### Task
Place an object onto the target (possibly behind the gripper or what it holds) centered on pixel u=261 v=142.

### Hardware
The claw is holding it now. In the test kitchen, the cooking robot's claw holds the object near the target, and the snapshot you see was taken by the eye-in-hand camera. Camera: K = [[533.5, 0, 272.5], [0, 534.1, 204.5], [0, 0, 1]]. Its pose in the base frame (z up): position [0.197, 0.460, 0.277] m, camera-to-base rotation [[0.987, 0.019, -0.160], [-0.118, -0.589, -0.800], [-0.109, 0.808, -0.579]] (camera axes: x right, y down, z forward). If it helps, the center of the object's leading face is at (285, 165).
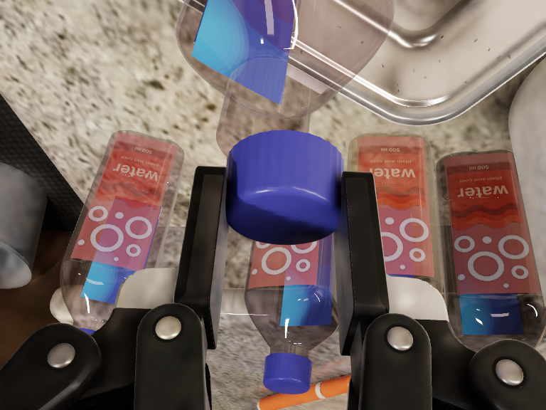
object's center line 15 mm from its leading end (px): (283, 215)
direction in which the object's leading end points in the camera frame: [0.04, -0.87, 0.49]
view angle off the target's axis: 48 degrees
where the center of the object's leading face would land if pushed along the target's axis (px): (288, 140)

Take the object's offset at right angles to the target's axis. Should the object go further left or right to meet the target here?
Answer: left

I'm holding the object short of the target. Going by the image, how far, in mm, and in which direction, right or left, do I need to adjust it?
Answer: 7.1 mm, left

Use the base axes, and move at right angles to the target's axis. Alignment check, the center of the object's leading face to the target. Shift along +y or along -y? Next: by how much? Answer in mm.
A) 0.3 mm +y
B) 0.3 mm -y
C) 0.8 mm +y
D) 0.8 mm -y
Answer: D

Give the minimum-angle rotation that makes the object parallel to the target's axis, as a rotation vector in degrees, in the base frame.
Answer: [-7, -3, 0]

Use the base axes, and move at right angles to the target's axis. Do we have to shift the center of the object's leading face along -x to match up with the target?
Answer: yes

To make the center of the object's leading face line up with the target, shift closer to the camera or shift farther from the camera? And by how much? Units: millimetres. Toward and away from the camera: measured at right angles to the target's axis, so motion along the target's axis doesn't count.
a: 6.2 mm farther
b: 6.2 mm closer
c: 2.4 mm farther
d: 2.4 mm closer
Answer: c

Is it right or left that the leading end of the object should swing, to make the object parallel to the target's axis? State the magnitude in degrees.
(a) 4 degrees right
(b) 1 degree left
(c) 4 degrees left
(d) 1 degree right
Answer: a

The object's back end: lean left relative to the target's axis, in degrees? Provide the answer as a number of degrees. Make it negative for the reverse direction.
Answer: -4

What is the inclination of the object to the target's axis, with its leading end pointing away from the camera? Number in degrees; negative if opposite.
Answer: -6

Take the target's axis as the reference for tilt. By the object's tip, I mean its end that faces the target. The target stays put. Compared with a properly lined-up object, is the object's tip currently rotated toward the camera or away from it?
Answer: The tip is rotated 6° toward the camera.

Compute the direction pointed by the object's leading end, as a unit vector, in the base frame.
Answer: [-0.05, 0.12, -0.99]

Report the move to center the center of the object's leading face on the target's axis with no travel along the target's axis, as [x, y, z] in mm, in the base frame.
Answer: [-7.5, -0.8, 0.0]
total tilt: 7 degrees
